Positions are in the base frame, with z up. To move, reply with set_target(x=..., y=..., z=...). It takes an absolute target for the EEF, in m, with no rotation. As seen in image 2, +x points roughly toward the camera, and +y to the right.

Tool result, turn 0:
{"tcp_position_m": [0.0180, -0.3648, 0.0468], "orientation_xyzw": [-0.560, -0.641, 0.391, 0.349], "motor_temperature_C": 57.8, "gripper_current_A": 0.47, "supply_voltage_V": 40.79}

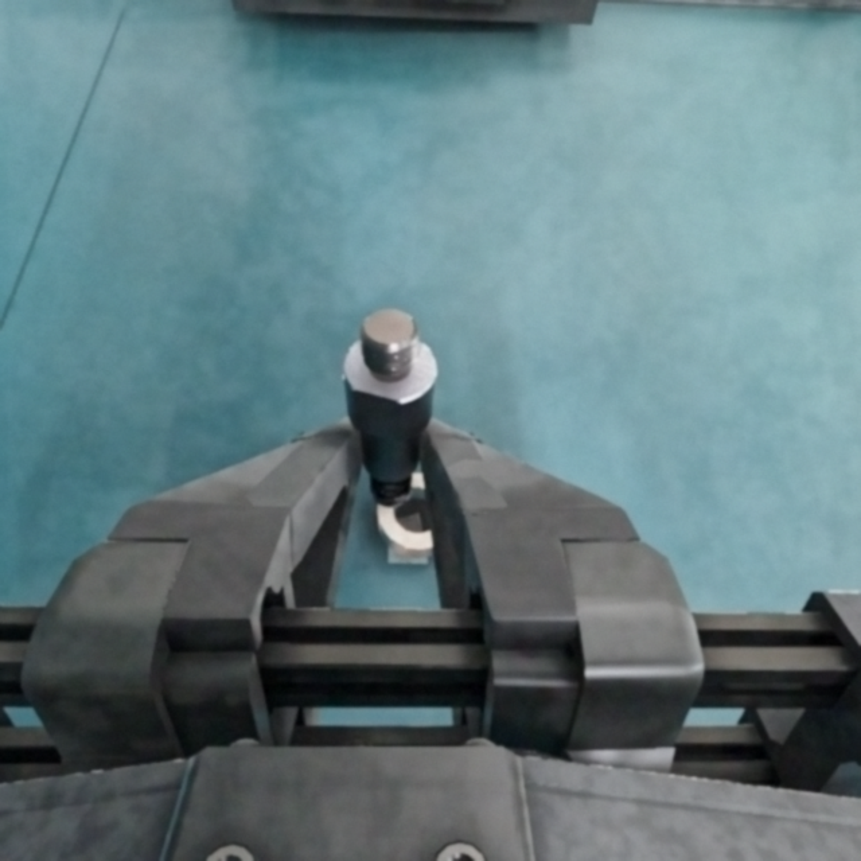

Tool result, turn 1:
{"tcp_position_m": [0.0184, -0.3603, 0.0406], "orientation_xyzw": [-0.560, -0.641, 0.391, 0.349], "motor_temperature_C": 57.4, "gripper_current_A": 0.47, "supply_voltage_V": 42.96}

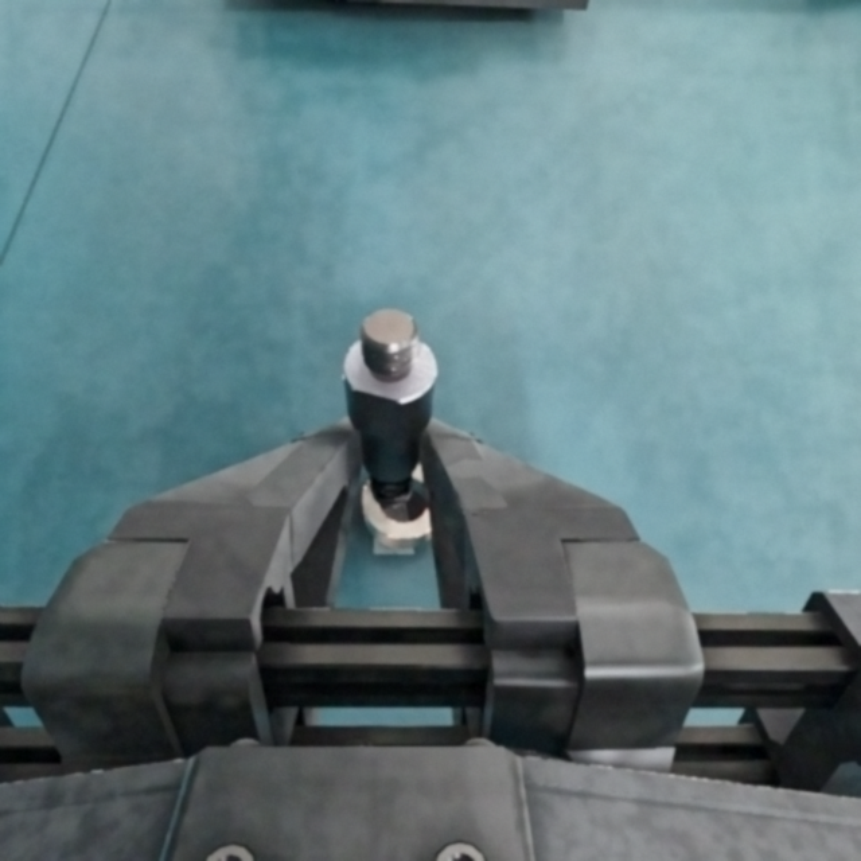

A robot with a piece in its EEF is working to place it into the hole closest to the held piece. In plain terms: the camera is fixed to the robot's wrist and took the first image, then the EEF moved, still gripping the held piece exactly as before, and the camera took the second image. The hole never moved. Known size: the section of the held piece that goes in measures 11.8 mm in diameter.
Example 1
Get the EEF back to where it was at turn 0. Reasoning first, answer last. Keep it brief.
Now at [0.0184, -0.3603, 0.0406]
Move by [-0.0004, -0.0045, 0.0062]
x: 0.0184 - 0.0004 = 0.0180
y: -0.3603 - 0.0045 = -0.3648
z: 0.0406 + 0.0062 = 0.0468
Answer: set_target(x=0.0180, y=-0.3648, z=0.0468)

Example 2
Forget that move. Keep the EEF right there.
set_target(x=0.0184, y=-0.3603, z=0.0406)
